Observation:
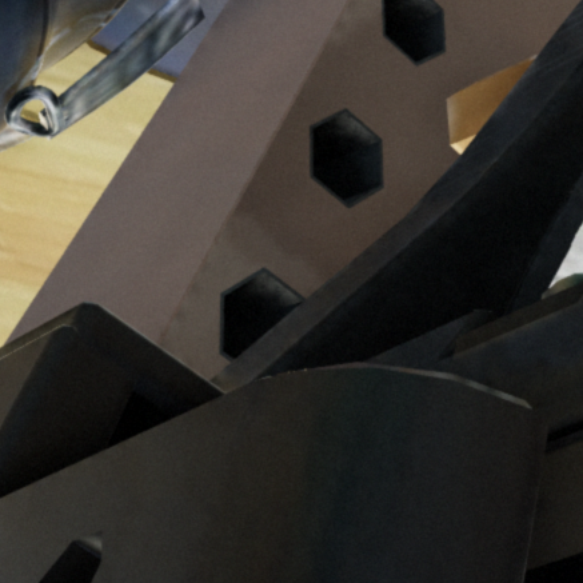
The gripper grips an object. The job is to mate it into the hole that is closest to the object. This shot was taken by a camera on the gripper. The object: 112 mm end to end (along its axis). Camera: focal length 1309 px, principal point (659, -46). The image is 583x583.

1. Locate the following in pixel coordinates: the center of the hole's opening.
(347, 157)
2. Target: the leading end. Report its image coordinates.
(473, 130)
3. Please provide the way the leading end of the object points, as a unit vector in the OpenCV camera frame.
[-0.77, 0.37, 0.52]
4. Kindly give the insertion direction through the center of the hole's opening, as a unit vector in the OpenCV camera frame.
[-0.77, 0.35, 0.54]
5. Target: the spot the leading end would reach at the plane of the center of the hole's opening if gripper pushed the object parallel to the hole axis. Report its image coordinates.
(337, 184)
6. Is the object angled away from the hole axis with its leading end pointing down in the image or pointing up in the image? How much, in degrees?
Down, 1 degree
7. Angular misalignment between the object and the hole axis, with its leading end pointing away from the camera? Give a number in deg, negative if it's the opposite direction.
-2
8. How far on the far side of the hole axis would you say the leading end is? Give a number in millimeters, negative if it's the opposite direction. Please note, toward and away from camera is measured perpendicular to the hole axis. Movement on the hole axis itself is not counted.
-3
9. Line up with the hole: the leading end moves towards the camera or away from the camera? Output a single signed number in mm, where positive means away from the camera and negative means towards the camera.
3
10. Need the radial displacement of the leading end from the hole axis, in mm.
4 mm
